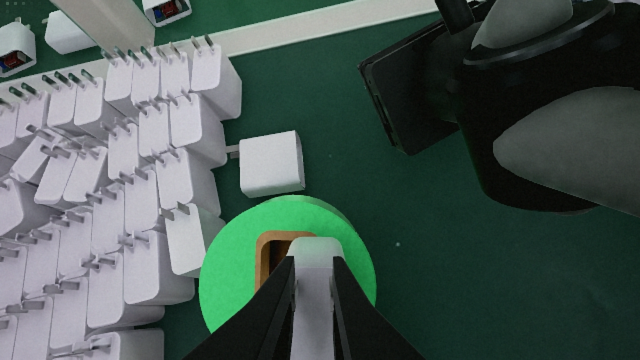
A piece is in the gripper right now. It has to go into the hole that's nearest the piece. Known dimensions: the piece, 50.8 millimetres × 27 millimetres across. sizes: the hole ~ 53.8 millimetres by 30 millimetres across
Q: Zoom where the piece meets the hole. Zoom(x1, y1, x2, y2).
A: zoom(200, 140, 420, 360)
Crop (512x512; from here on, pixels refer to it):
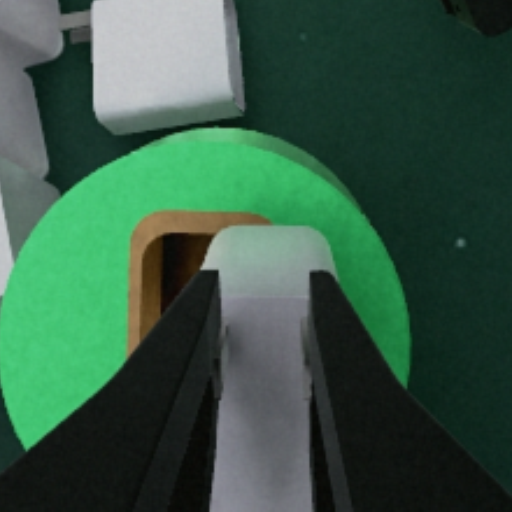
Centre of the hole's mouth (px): (203, 348)
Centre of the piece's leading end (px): (269, 338)
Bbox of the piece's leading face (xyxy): [208, 224, 331, 450]
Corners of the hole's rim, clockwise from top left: (142, 231), (271, 235), (264, 464), (136, 460)
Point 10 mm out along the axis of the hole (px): (199, 364)
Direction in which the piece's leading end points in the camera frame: [0.00, -0.04, 1.00]
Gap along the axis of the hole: 8.7 mm
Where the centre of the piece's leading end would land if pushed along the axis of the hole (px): (269, 325)
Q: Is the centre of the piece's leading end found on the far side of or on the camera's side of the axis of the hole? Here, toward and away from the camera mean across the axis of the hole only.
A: Camera's side
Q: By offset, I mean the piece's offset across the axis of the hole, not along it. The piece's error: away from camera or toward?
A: Toward the camera.
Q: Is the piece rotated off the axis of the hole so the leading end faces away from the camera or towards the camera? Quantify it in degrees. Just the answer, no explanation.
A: Towards, 2 deg
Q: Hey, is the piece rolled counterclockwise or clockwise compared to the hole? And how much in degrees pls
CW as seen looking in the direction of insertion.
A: Counterclockwise, 1 deg
